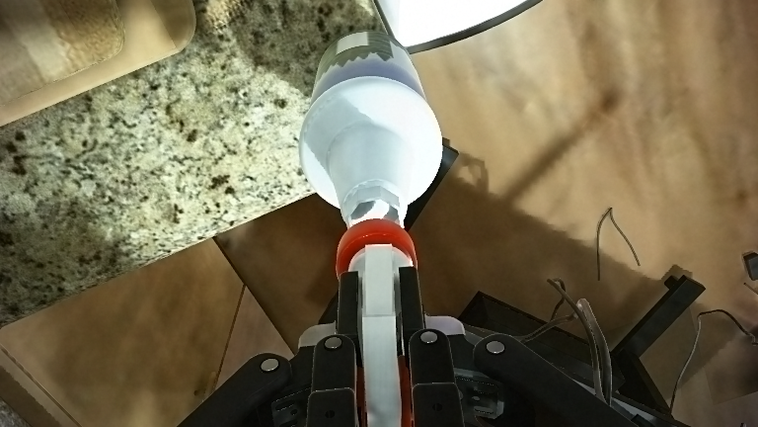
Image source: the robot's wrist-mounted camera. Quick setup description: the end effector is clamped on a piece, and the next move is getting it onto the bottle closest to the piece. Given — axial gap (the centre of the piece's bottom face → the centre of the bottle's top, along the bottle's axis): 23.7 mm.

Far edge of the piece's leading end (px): [377, 289]
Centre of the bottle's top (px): [374, 223]
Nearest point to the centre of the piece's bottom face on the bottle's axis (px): [376, 250]

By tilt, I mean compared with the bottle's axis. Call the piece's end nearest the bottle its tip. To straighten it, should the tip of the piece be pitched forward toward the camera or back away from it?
The tip should be pitched forward toward the camera.

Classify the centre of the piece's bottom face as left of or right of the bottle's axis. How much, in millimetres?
0 mm
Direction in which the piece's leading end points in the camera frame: [-0.03, -0.35, 0.94]
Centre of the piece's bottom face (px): [376, 254]
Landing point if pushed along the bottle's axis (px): [374, 227]

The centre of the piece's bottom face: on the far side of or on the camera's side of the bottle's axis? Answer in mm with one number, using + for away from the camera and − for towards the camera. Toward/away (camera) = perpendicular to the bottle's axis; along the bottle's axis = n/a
+2

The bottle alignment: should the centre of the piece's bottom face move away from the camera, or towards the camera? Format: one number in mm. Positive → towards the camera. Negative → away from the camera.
+2
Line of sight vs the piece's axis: 24 degrees

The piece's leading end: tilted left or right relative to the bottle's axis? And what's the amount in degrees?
0 degrees
